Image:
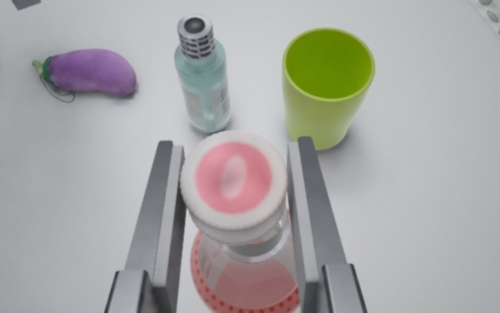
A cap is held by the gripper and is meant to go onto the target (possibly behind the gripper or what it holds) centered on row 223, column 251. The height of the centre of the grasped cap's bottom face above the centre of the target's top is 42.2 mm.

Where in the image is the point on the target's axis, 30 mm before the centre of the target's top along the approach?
[250, 195]
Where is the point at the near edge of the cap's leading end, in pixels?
[239, 246]
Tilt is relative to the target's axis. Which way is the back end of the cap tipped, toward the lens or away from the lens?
Toward the lens
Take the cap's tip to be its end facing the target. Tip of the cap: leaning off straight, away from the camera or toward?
Away
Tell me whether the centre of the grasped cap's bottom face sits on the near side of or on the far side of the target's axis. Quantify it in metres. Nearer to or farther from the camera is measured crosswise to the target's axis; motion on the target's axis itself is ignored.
Near side, 0.005 m
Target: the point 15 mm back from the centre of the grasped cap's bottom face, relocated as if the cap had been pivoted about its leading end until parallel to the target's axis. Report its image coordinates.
[234, 177]
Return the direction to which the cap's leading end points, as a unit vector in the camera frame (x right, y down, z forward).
[0.01, 0.39, 0.92]
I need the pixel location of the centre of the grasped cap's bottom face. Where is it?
[236, 197]
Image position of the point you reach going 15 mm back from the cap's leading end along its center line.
[234, 180]
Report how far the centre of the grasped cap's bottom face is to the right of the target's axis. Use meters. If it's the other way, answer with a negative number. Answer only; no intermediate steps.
-0.005
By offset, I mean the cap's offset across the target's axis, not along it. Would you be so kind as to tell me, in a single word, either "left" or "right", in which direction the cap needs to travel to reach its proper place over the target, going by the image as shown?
right
